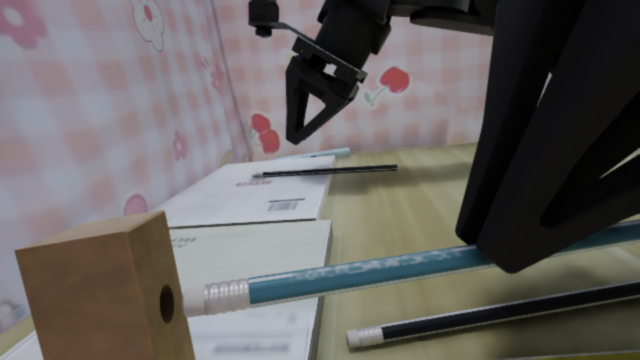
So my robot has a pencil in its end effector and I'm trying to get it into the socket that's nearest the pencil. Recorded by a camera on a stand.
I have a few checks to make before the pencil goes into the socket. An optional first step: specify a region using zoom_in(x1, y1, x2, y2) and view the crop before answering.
zoom_in(120, 140, 340, 360)
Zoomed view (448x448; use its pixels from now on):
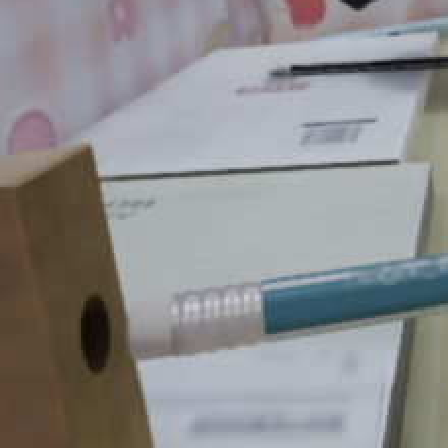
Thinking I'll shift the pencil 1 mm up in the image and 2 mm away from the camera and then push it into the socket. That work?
No. Swing the pencil's rear end 3 degrees up in the image and 4 degrees toward the camera, pivoting on its leading end. Then make that move, and push it straight in.
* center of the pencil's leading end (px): (131, 332)
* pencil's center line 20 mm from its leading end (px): (304, 305)
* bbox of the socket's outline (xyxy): [81, 294, 110, 373]
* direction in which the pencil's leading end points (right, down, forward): [-0.98, 0.09, -0.20]
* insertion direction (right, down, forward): [-0.98, 0.16, -0.14]
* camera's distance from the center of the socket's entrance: 8.9 cm
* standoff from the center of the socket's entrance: 5 mm
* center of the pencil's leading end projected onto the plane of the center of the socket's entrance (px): (90, 341)
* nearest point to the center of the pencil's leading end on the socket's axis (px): (136, 325)
